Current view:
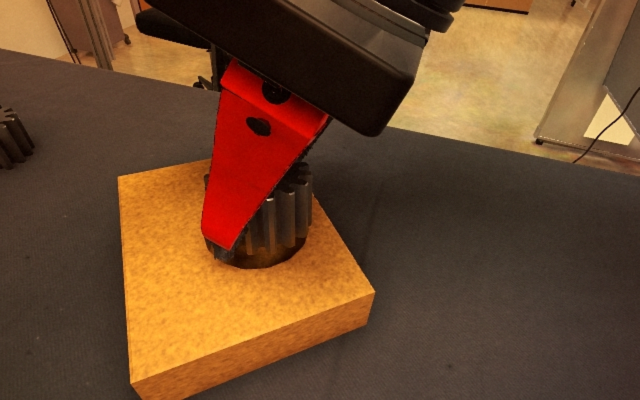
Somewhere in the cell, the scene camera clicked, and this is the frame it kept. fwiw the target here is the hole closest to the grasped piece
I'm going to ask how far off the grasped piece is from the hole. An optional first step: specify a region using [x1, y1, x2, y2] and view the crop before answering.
[160, 160, 340, 340]
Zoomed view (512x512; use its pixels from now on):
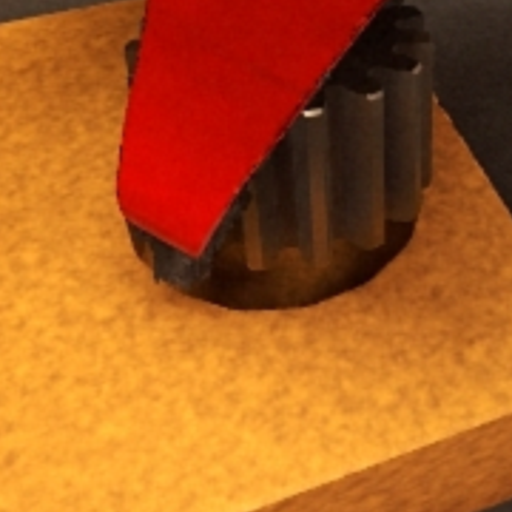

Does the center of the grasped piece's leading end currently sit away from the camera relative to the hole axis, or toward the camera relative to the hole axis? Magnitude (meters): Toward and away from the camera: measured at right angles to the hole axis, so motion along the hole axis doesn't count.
toward, 0.0020 m

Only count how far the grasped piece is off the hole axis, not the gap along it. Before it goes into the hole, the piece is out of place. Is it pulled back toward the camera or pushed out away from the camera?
Pulled back
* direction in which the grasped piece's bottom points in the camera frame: [-0.03, 0.85, 0.53]
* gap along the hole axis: 0.0043 m
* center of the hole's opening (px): (276,191)
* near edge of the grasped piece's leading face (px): (301,271)
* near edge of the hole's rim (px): (285,310)
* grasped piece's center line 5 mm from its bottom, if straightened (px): (290,157)
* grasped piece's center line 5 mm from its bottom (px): (290,153)

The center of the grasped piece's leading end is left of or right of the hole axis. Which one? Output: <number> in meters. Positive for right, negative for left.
0.0026

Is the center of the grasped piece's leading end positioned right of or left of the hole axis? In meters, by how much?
right, 0.0026 m
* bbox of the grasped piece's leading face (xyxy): [150, 107, 431, 271]

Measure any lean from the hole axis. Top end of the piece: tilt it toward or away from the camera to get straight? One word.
toward

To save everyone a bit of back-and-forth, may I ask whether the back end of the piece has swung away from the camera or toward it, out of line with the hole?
Away
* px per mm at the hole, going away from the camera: 4.6
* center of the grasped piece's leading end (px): (292,180)
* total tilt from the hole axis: 10°
